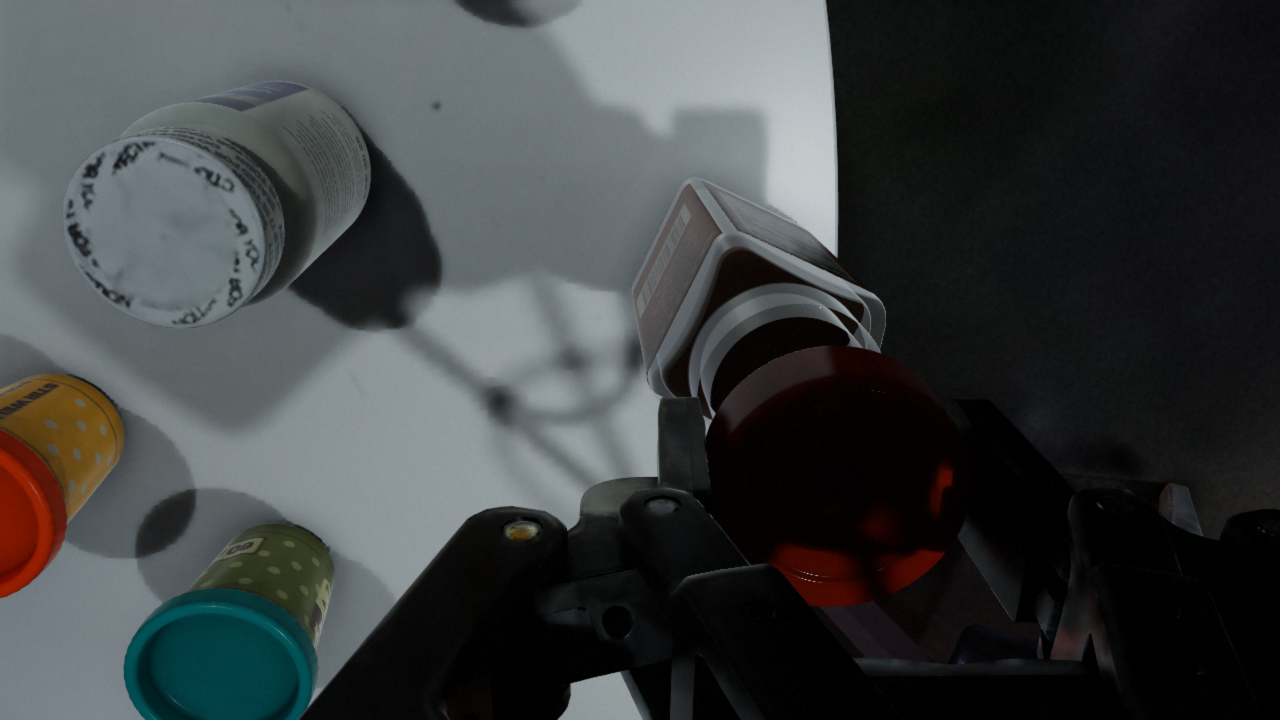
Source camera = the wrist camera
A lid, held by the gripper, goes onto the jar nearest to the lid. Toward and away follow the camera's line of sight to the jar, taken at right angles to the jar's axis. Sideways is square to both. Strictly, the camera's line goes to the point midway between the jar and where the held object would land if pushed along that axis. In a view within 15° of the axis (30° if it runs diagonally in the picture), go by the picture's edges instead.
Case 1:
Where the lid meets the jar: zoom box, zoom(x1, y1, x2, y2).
zoom(520, 160, 980, 620)
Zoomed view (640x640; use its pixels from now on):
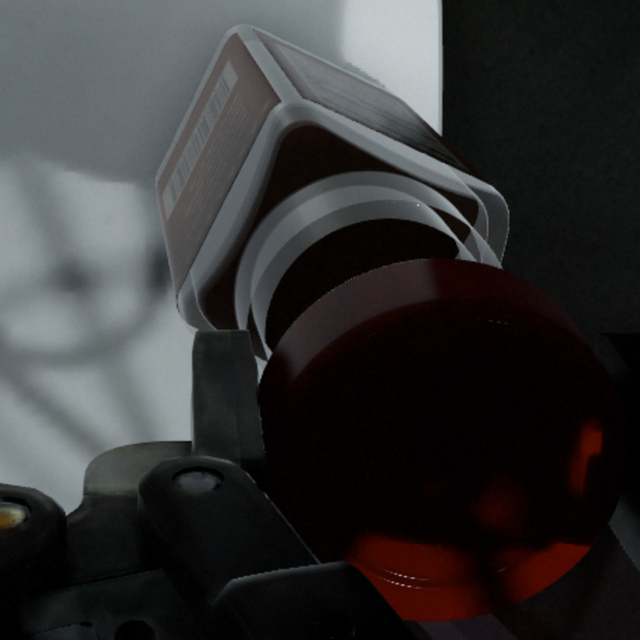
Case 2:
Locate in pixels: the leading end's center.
[424, 418]
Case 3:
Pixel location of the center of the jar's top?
[380, 330]
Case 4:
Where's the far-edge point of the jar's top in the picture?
[437, 434]
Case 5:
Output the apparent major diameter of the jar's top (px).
271
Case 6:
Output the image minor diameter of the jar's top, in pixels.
243
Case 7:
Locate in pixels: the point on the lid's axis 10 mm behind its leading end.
[440, 457]
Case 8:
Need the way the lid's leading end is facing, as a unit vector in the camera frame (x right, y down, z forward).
[-0.01, -0.37, 0.93]
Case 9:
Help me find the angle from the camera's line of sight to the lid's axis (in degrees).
30
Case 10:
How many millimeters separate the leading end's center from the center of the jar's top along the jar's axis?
20.2 mm
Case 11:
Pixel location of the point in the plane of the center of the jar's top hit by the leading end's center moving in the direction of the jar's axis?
[390, 355]
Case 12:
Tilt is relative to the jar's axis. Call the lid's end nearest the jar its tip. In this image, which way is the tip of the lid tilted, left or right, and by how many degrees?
Right, 3 degrees
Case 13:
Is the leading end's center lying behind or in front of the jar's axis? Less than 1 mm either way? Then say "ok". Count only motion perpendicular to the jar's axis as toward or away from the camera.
behind
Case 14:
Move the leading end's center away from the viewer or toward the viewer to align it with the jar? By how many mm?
4.3 mm toward
